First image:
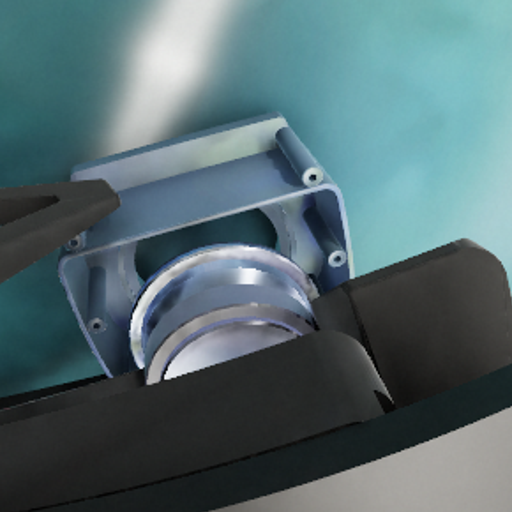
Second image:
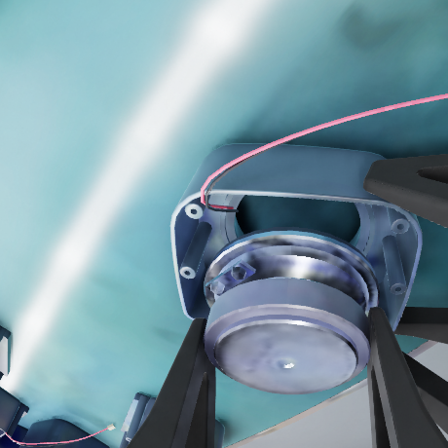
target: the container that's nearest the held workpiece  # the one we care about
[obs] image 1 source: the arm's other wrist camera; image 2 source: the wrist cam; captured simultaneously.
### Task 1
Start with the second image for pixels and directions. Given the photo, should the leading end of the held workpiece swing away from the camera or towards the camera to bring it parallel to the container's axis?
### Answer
away
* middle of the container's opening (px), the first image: (220, 306)
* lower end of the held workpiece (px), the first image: (225, 326)
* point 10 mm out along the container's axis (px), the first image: (226, 329)
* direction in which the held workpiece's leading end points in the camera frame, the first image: [-0.21, -0.39, 0.90]
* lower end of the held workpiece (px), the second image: (291, 290)
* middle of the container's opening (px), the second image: (293, 272)
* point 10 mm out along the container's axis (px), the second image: (291, 294)
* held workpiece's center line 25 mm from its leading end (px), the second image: (285, 360)
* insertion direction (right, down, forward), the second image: [0.11, -0.50, 0.86]
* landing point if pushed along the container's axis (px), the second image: (293, 271)
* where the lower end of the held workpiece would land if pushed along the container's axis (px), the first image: (220, 307)
